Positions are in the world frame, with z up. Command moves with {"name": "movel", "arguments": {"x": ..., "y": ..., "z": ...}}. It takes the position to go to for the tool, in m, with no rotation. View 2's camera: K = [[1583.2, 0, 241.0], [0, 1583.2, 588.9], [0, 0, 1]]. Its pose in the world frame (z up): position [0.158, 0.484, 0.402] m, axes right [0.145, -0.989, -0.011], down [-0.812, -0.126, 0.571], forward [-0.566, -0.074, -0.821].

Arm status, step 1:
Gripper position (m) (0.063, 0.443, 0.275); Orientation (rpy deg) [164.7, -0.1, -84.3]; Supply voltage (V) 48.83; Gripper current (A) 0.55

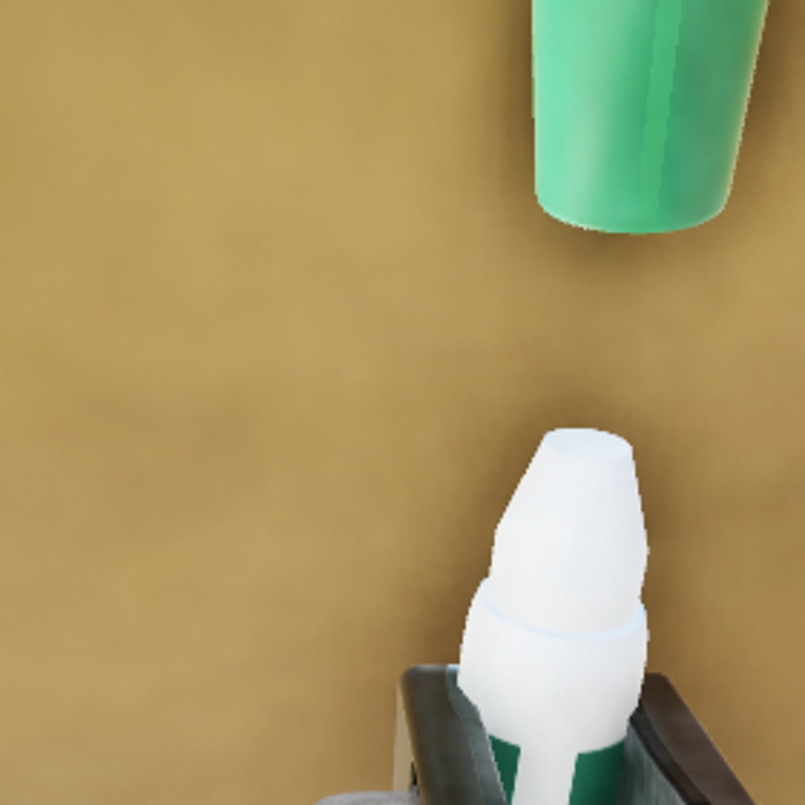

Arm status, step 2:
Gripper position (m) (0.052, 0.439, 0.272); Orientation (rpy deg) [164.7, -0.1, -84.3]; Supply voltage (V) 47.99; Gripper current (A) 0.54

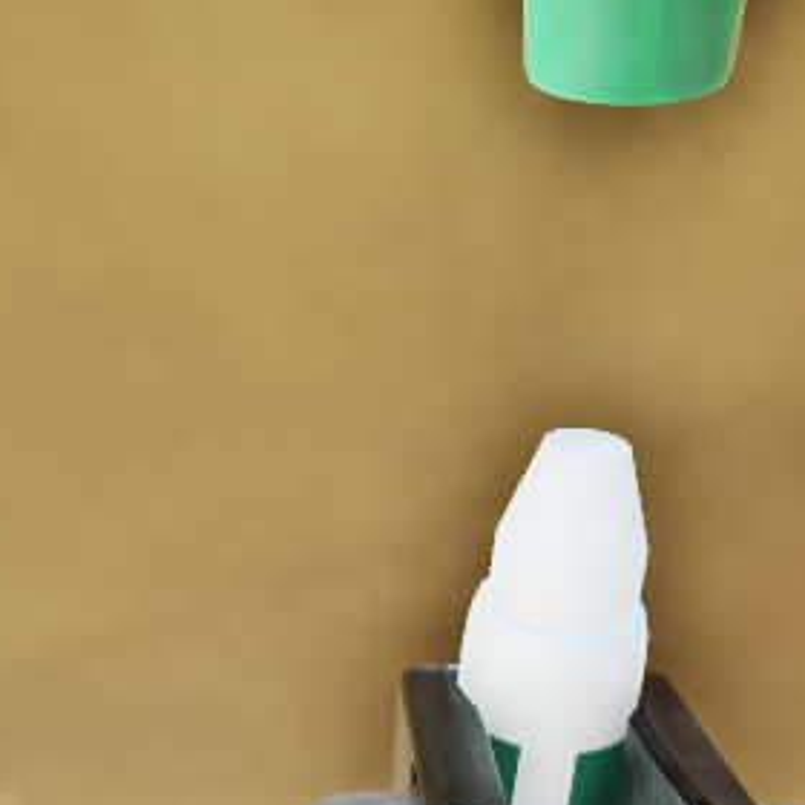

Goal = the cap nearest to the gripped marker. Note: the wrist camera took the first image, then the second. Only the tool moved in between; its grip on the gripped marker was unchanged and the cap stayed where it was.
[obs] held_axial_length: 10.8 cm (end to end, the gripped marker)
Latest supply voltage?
47.99 V
